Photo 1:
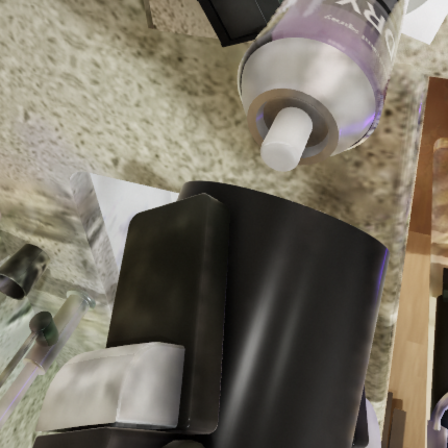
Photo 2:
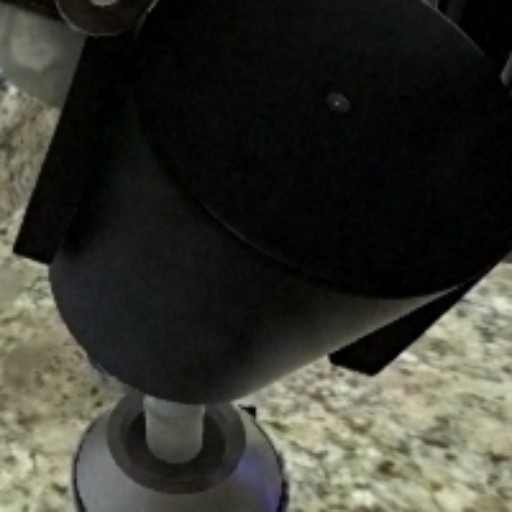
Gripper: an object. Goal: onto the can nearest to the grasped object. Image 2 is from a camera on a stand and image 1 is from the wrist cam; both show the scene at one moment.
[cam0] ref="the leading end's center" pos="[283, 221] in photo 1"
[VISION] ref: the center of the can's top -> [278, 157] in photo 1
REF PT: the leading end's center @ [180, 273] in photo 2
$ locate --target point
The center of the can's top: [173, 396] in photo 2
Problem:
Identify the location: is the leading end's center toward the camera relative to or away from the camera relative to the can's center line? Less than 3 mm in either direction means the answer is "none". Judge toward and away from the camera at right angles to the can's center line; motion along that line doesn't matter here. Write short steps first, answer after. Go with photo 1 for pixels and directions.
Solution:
Photo 1: leading end at [283, 221], can at [278, 157]
Photo 2: leading end at [180, 273], can at [173, 396]
Let g be the gap along the axis, d the offset away from photo 1's camera, and s the offset to the right in photo 1
s ≈ 8.0 mm
In photo 1 it looks 13.1 mm out along the axis: 0.72 g + 0.7 d - 0.03 s = 13.1
In photo 2 it looks 23.4 mm out along the axis: 0.58 g - 0.62 d + 0.53 s = 23.4
Solving: g = 25.4 mm, d = -7.1 mm
Answer: toward
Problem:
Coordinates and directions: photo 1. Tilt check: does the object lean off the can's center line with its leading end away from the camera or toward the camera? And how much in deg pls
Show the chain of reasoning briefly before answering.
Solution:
If it were straight, the object would be seen about 52° from end-on
It's seen about 80° from end-on
Its tail end leans 80 - 52 = 28° away from the camera, so its leading end points toward the camera
Answer: toward, 28°
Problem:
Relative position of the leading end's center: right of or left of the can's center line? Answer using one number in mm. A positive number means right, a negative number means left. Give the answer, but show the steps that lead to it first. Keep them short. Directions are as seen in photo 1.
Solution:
Leading end at [283, 221], can at [278, 157]
Gap along the axis ≈ 25.5 mm
Pushed straight on, it lands at [310, 152]
Its miss has a component of 27.9 px right
Scale that way ≈ 3.51 px/mm
Offset = 27.9 / 3.51 = 7.9 mm
Answer: 7.9
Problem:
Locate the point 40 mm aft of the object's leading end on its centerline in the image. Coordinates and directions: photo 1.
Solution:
[224, 415]
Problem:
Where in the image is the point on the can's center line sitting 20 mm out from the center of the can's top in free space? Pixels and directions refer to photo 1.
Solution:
[254, 208]
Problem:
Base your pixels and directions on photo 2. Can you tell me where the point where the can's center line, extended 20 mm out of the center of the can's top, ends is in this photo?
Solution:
[172, 334]
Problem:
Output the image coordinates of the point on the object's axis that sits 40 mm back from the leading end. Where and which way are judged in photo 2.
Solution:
[301, 142]
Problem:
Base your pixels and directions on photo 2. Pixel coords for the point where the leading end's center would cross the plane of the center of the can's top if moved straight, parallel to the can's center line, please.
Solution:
[180, 357]
